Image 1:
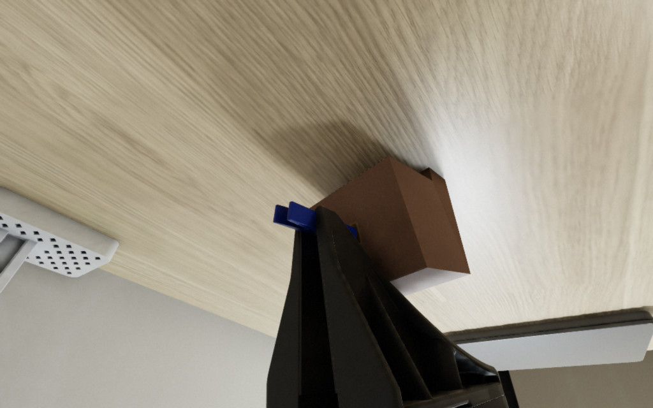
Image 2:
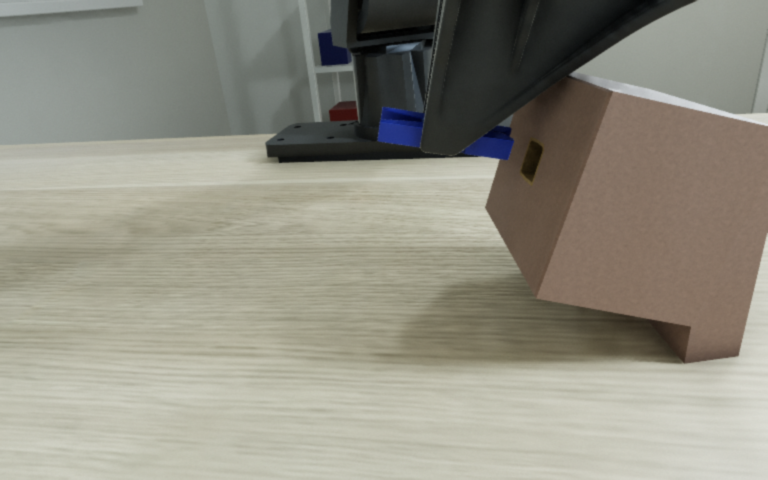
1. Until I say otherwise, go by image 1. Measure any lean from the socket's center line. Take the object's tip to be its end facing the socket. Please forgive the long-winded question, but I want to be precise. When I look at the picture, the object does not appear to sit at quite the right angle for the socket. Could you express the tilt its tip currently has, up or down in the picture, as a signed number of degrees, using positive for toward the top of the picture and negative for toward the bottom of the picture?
-5°
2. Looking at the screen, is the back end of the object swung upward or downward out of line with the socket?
upward
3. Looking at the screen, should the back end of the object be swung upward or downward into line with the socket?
downward
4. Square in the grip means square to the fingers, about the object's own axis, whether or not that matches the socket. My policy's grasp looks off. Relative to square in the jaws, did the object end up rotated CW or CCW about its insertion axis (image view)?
CW
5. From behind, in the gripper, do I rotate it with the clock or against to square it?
against
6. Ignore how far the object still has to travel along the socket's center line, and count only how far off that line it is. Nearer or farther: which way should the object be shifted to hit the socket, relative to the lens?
Farther
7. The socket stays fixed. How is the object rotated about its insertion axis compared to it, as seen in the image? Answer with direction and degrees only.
clockwise 18 degrees
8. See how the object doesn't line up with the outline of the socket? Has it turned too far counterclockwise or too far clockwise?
clockwise
